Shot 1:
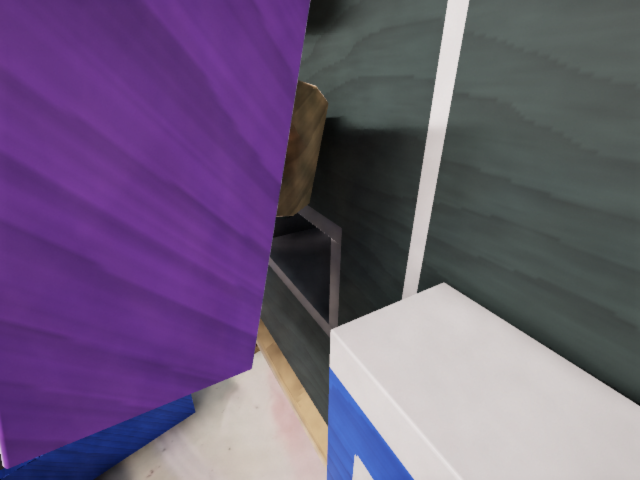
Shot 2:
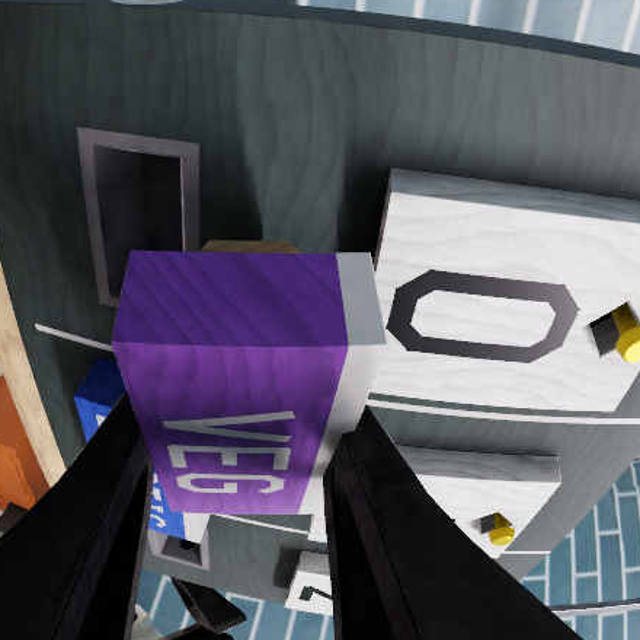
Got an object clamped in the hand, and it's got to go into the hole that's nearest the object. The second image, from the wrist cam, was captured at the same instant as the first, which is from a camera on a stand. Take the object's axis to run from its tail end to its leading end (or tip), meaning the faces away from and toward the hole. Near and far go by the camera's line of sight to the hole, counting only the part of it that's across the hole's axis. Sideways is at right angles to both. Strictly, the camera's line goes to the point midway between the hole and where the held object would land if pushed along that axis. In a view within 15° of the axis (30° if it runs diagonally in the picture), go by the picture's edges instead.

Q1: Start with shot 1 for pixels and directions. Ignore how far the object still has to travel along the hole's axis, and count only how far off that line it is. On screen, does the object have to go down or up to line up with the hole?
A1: Down

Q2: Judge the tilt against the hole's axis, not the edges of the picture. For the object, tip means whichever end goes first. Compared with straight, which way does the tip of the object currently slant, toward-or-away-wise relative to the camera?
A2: Away from the camera

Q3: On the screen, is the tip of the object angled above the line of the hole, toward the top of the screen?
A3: No

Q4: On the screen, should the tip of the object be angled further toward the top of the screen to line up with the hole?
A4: Yes

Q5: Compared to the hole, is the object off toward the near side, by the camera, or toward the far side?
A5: Toward the near side, 15.6 mm.

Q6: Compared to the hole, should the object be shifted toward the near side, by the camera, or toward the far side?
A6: Toward the far side, 15.6 mm.
